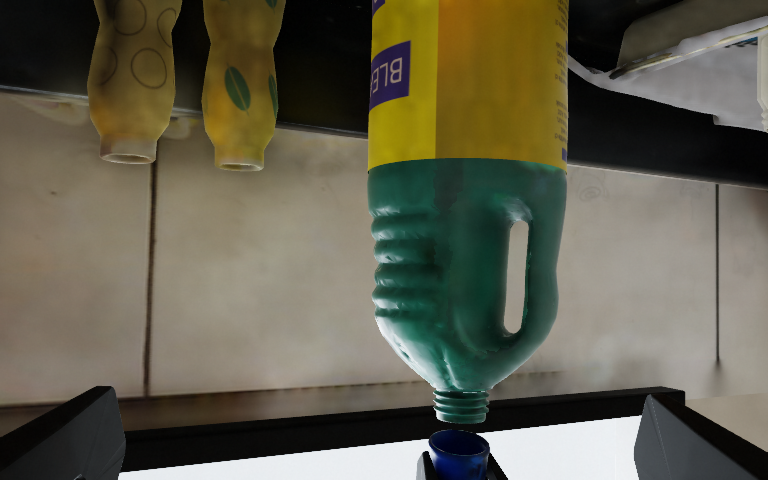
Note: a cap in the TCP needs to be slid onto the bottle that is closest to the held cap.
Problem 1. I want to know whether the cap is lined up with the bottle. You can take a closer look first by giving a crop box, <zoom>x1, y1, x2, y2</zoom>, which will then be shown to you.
<zoom>410, 380, 510, 480</zoom>
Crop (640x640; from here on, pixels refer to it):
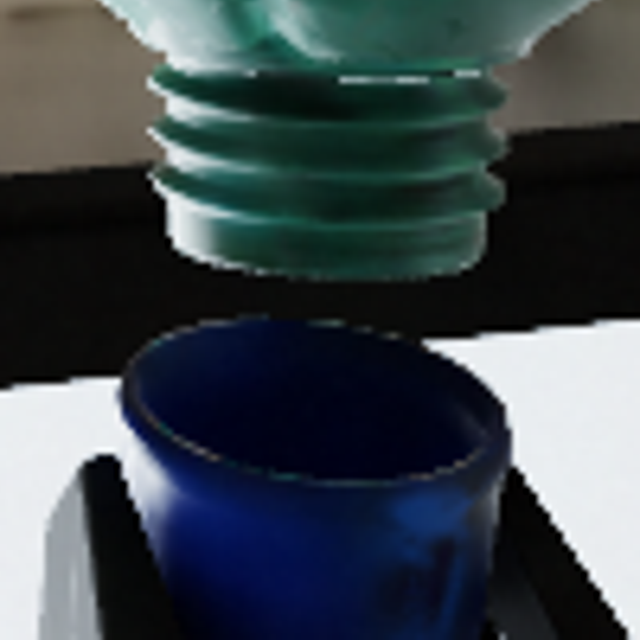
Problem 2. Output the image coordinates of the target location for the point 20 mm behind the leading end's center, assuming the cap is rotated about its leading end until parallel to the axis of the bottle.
[310, 631]
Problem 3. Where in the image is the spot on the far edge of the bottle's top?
[326, 214]
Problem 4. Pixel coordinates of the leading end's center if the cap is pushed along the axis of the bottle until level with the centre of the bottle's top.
[317, 240]
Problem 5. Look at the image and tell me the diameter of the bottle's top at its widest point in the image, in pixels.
314 px
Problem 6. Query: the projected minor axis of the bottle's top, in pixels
65 px
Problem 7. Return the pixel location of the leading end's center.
[314, 399]
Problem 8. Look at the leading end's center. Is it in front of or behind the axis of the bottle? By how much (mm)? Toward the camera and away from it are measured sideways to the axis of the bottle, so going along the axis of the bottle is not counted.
Unclear from this view: somewhere between 0.0 mm and 12.0 mm behind. A closer look or another angle would help.
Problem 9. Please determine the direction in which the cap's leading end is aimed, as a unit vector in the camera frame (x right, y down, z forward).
[0.06, -0.99, -0.14]
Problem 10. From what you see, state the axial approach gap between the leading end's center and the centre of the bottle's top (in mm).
13.8 mm
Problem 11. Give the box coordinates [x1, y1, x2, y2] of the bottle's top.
[169, 214, 483, 280]
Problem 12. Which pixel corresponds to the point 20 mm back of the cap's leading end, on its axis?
[298, 613]
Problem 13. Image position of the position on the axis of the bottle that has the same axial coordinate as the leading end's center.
[323, 406]
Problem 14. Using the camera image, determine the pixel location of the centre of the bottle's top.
[326, 246]
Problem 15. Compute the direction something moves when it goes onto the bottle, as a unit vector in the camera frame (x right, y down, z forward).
[0.03, -1.00, 0.05]
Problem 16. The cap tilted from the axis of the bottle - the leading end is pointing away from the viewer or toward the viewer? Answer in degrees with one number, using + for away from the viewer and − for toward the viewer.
-11
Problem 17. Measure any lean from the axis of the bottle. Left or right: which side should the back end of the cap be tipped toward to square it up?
Right
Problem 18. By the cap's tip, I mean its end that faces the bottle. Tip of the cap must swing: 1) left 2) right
1
